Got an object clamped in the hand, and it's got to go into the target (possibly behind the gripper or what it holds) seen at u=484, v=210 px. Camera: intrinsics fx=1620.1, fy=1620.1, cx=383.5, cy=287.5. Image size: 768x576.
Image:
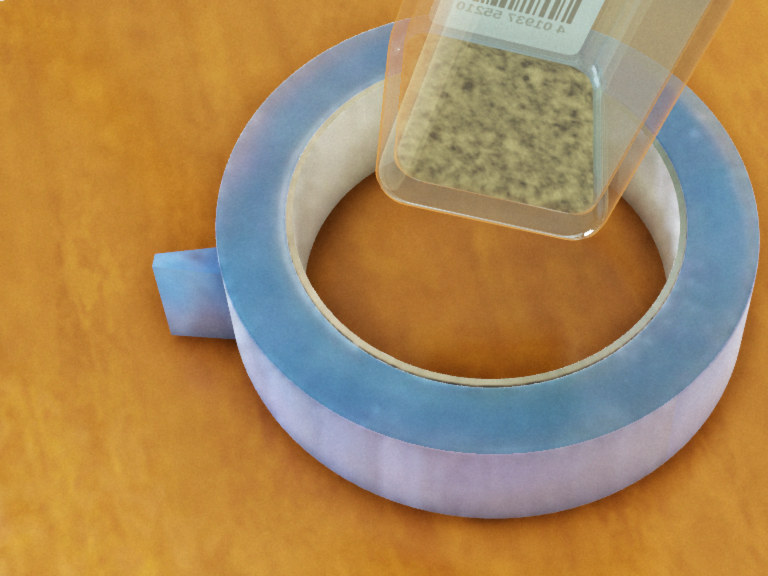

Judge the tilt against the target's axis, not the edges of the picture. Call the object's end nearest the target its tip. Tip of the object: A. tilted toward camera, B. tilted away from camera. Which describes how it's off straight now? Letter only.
A
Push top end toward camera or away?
toward
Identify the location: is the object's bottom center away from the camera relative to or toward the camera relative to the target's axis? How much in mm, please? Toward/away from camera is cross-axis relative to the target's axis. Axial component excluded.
away, 0.4 mm
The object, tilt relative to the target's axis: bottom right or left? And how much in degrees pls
left, 16°
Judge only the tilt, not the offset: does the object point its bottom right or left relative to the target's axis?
left
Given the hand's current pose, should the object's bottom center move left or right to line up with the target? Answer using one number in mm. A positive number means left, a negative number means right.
0.6
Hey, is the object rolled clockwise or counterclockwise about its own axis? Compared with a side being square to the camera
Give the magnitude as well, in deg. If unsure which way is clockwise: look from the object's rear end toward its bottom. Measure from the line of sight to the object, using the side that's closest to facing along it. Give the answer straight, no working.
counterclockwise, 16°
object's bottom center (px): (489, 140)
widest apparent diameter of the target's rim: 386 px
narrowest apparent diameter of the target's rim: 313 px
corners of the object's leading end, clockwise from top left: (389, 36), (594, 84), (594, 250), (372, 202)
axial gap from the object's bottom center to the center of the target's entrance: 21.6 mm
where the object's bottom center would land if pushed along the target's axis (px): (487, 208)
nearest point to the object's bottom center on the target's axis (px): (485, 142)
